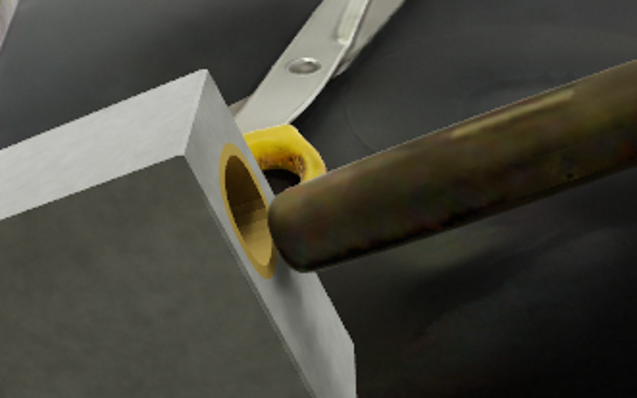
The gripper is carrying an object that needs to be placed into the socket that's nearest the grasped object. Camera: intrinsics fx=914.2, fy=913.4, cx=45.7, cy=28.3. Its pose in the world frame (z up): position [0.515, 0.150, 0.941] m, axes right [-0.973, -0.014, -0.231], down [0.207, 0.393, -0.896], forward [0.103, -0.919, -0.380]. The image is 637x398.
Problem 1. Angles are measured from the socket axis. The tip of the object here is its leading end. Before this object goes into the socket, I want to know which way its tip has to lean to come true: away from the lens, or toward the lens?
Toward the lens
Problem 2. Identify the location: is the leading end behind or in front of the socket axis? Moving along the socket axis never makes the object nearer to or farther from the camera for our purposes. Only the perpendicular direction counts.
behind
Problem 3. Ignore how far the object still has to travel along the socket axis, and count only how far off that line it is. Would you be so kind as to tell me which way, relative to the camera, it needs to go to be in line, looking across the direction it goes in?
Toward the camera
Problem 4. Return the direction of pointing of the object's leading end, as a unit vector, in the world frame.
[0.91, -0.22, -0.35]
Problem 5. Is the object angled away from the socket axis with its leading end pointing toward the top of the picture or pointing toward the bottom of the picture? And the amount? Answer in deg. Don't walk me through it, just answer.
down, 2 degrees
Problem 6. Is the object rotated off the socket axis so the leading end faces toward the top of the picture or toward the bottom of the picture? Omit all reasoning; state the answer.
down
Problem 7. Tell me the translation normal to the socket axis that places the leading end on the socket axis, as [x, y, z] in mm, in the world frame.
[1.6, -0.8, 5.6]
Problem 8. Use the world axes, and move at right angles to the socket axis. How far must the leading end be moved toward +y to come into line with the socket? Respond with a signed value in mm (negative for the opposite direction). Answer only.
-0.8
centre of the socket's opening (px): (248, 208)
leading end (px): (279, 237)
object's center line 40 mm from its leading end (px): (574, 133)
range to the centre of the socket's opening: 13.5 cm
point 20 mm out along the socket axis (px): (387, 163)
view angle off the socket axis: 74 degrees
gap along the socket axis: 1.8 mm
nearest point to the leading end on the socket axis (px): (260, 204)
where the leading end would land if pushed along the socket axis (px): (267, 241)
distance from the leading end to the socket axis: 5.9 mm
